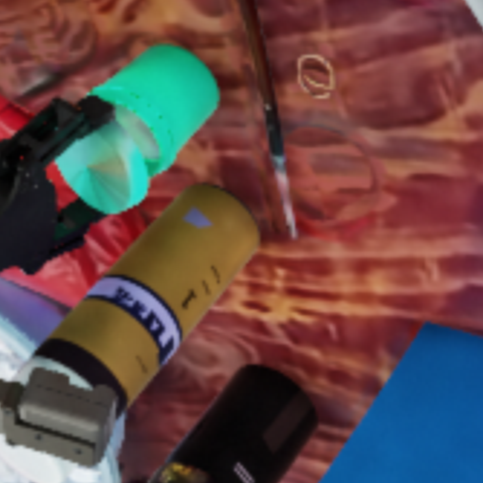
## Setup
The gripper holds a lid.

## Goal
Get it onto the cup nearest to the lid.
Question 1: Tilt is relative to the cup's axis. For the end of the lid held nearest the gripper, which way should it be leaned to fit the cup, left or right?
right
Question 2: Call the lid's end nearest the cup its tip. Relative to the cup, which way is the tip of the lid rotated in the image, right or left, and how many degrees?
Right, 12 degrees
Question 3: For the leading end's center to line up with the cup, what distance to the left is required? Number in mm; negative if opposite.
1.6
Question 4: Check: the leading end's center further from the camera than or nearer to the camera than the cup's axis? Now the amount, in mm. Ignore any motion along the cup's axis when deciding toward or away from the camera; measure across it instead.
Unclear from this view: probably between 5.0 mm nearer and 7.0 mm further. I'd look again from closer, or from another side.
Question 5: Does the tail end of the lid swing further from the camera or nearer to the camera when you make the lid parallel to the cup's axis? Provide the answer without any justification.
Nearer
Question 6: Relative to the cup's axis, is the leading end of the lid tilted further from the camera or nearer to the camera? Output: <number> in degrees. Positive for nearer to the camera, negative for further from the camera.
6
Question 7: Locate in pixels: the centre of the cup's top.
(119, 138)
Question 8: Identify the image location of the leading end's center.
(106, 155)
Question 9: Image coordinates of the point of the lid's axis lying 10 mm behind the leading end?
(94, 162)
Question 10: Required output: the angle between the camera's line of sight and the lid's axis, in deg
58
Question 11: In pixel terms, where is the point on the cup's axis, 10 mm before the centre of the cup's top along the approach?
(110, 147)
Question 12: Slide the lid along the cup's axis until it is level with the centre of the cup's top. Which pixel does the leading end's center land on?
(119, 142)
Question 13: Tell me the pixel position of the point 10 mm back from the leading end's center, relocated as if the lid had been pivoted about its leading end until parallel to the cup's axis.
(97, 164)
